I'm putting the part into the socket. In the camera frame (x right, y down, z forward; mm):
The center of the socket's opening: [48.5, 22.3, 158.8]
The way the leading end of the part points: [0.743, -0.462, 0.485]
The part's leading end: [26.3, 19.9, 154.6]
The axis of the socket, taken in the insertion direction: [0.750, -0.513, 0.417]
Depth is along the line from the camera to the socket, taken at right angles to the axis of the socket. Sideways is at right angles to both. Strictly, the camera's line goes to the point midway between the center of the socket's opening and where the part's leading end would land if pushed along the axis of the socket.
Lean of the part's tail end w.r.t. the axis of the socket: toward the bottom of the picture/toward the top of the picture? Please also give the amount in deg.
up, 1°
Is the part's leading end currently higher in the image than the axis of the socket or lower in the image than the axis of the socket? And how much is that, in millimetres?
higher, 14.9 mm
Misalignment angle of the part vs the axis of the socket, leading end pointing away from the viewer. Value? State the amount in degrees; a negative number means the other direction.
5
